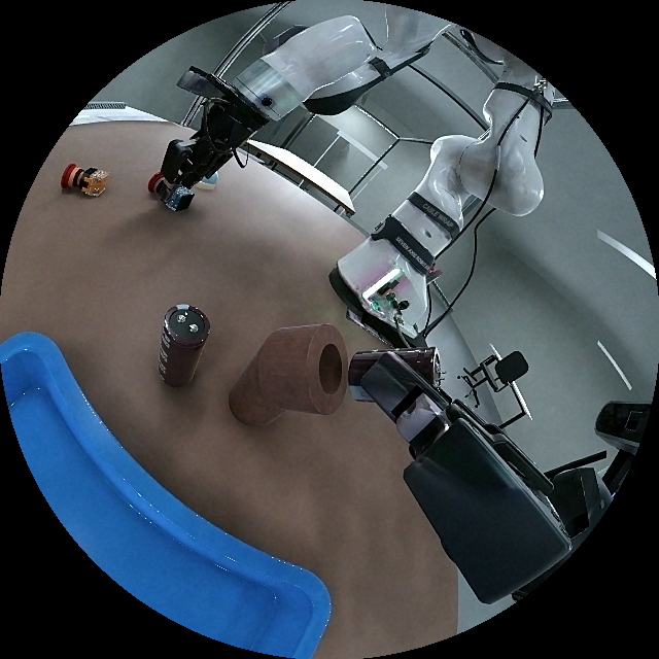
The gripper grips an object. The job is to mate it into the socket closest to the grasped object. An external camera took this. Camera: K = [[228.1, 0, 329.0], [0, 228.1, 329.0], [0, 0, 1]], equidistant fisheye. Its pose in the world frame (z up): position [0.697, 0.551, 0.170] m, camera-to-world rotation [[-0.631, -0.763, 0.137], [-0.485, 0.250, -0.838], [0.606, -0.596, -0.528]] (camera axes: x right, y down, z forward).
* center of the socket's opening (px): (331, 369)
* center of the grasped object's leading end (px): (360, 376)
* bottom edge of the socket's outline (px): (331, 395)
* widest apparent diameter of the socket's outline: 51 px
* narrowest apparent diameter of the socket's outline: 23 px
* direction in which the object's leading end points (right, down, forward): [-0.82, 0.09, 0.57]

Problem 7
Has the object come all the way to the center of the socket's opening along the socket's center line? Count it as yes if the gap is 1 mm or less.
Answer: no
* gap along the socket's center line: 18 mm
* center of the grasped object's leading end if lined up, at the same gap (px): (359, 369)
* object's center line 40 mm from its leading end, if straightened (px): (428, 374)
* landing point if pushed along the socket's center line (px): (332, 376)

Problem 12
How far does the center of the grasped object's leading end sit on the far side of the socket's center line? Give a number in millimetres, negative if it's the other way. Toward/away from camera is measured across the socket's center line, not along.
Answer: 1

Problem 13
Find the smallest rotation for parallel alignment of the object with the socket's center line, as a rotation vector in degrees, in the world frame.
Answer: [7, -3, 4]

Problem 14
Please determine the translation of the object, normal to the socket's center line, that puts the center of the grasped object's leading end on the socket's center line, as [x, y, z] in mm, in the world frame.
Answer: [3.6, -0.8, 2.4]

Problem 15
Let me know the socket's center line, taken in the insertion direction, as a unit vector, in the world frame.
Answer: [0.57, 0.08, -0.82]

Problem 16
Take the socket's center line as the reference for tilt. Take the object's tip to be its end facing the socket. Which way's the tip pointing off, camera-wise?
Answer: Away from the camera.

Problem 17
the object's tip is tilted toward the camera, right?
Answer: no
